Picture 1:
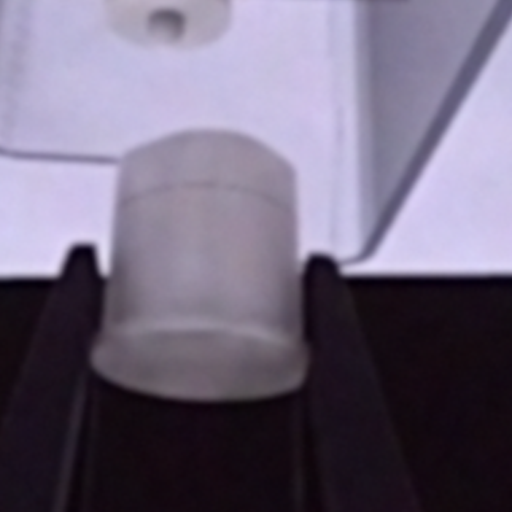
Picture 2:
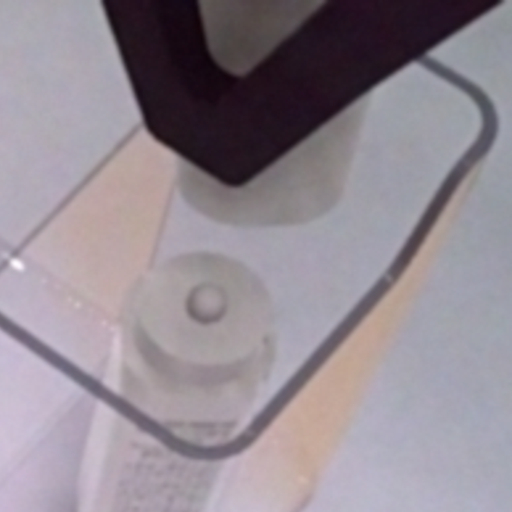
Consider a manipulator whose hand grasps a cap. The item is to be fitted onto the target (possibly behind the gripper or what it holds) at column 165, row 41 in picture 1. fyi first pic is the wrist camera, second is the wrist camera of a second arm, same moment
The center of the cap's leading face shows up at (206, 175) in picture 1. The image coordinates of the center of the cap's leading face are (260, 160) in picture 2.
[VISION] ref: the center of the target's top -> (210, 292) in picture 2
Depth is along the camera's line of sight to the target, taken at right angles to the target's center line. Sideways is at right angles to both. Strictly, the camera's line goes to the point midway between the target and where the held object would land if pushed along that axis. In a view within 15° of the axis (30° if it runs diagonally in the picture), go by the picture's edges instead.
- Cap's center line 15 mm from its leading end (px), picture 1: (203, 280)
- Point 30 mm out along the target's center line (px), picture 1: (151, 237)
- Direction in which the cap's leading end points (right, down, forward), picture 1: [0.07, -0.85, 0.53]
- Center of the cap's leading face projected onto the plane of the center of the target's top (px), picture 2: (228, 254)
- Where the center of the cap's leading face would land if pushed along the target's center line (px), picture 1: (212, 36)
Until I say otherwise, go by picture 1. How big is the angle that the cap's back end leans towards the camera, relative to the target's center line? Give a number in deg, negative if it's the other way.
6
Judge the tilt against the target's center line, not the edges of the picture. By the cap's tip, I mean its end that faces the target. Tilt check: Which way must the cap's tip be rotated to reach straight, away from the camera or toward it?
The tip must be rotated 6° toward the camera.
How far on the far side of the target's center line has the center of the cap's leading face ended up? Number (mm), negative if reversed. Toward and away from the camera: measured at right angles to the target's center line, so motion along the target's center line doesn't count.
-2.0
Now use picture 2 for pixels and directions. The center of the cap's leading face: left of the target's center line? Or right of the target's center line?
Right
